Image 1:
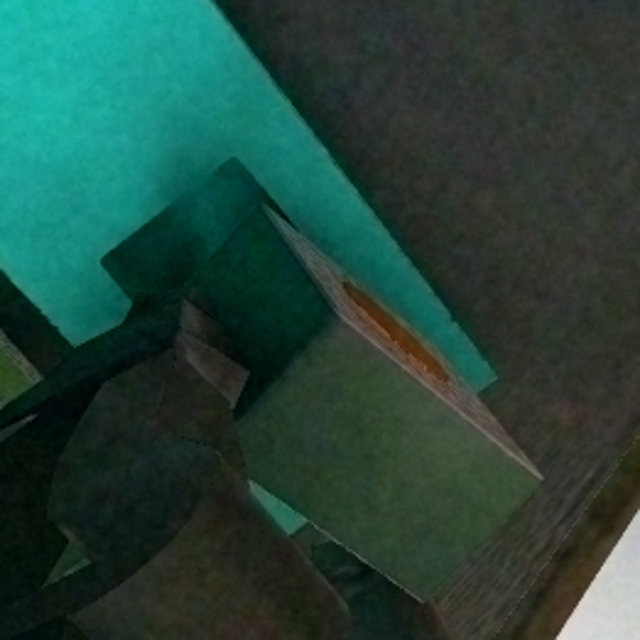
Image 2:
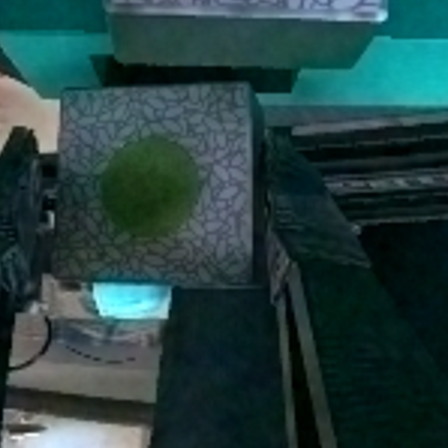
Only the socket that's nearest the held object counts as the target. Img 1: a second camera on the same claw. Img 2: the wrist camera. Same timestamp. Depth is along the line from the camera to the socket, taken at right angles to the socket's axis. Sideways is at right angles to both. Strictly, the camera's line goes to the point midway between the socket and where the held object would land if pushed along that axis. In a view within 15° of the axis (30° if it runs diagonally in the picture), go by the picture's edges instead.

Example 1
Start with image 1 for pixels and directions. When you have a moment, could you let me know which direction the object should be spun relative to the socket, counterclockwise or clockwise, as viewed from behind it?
Clockwise
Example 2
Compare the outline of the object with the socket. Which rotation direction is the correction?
Clockwise
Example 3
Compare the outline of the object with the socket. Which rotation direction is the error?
Counterclockwise
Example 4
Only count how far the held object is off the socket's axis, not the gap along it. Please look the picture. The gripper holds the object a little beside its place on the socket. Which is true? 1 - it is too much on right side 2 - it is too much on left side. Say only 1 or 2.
1
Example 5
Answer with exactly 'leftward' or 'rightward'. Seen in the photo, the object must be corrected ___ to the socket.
leftward
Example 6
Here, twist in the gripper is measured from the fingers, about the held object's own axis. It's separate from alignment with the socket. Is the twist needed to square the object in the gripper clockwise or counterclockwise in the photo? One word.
clockwise
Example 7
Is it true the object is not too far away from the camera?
No
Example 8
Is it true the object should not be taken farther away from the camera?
Yes
